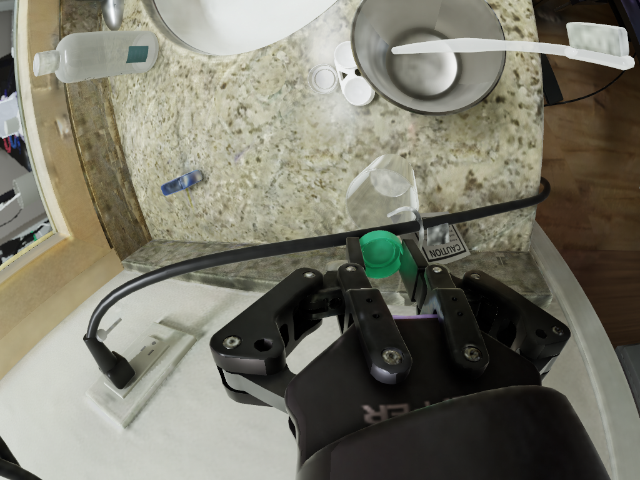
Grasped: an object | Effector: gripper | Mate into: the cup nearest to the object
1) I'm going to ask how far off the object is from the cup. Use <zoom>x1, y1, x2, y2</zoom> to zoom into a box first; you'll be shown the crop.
<zoom>290, 130, 490, 330</zoom>
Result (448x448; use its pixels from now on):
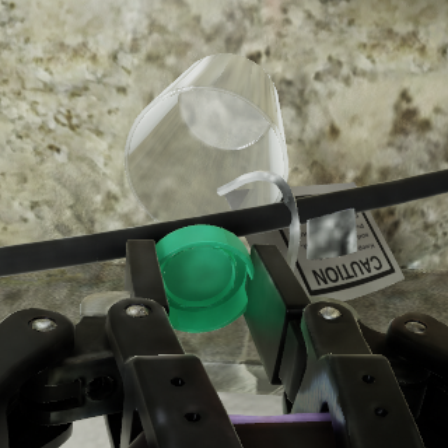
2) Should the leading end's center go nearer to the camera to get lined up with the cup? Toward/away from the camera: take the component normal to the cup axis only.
Yes
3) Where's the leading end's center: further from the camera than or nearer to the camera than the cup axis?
Further
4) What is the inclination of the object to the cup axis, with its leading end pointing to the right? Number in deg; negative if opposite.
-16
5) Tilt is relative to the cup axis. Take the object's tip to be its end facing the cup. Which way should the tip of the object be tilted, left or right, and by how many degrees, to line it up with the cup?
Right, 16 degrees
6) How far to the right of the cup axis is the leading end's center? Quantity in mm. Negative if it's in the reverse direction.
+7
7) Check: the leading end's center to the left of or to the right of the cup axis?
Right
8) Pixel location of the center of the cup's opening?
[204, 167]
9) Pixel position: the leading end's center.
[197, 270]
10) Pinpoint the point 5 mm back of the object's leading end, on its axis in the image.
[199, 280]
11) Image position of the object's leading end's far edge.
[182, 312]
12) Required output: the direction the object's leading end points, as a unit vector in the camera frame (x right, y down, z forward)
[0.05, -0.54, 0.84]
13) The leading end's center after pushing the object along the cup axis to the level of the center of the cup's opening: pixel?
[213, 215]
